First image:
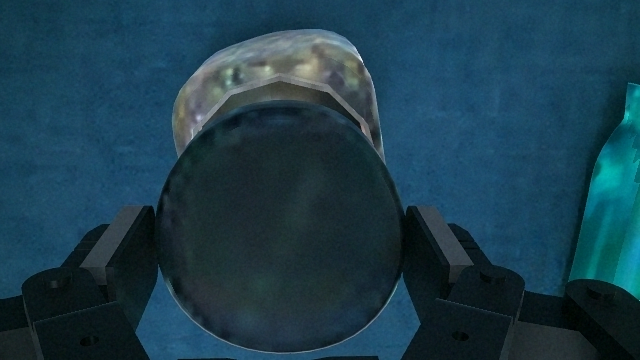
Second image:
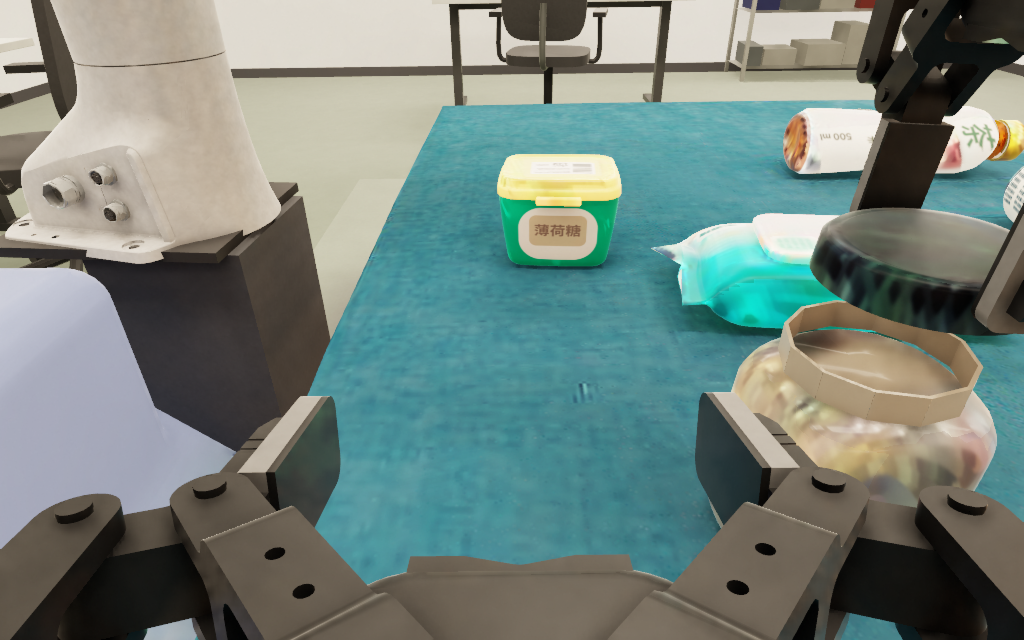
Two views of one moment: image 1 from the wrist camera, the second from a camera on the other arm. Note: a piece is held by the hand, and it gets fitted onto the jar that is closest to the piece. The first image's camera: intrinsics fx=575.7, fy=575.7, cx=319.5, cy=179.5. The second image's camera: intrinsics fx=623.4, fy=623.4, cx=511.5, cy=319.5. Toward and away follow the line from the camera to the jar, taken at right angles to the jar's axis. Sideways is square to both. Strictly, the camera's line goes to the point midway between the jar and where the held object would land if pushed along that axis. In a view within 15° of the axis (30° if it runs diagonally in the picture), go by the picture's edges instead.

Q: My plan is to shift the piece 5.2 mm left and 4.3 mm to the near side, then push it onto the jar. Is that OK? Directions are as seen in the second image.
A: Yes. It's already straight, so go ahead.
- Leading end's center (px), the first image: (284, 221)
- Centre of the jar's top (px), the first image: (283, 175)
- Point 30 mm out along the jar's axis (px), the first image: (282, 204)
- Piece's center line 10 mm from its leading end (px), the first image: (284, 235)
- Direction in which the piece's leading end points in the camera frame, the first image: [-0.06, -0.29, 0.95]
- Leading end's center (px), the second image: (919, 282)
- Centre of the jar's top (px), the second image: (878, 343)
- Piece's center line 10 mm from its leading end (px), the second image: (930, 254)
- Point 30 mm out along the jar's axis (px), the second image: (905, 266)
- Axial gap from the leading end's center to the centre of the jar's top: 23.9 mm
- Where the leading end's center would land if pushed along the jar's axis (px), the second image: (897, 342)
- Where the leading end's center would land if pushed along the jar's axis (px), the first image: (284, 196)
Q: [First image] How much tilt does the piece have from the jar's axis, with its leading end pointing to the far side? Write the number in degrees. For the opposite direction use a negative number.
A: -2
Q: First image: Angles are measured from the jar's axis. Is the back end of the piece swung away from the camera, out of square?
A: Yes
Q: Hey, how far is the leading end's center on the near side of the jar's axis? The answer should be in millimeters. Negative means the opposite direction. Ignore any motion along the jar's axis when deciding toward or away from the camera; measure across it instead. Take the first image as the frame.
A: -6.7
